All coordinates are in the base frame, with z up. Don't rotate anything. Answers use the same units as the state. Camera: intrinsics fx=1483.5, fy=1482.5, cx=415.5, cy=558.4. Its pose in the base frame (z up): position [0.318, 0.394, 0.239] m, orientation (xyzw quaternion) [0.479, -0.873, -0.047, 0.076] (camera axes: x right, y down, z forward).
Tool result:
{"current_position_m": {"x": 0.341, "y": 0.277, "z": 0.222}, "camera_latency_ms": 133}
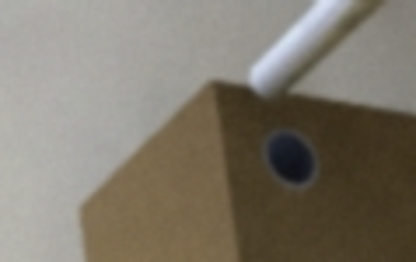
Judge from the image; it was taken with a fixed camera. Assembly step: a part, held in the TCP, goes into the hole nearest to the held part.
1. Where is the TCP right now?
{"x": 0.341, "y": 0.277, "z": 0.222}
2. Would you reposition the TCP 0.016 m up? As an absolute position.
{"x": 0.341, "y": 0.277, "z": 0.238}
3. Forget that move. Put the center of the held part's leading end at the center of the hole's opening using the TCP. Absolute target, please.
{"x": 0.333, "y": 0.279, "z": 0.217}
